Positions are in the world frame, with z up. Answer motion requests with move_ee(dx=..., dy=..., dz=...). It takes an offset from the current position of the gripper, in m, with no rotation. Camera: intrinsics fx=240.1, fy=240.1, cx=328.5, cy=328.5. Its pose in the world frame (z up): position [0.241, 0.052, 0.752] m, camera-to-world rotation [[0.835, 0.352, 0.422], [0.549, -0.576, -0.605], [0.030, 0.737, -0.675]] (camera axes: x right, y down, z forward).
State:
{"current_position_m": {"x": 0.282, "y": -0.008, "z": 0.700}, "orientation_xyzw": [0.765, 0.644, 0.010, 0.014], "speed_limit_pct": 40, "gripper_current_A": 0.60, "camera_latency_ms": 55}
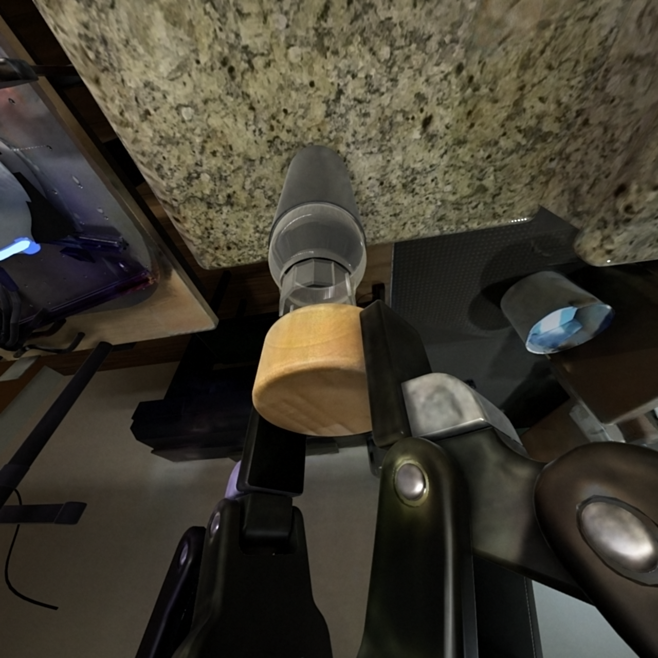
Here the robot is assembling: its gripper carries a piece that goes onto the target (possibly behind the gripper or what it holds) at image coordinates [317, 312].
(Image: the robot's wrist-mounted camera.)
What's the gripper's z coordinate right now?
0.700
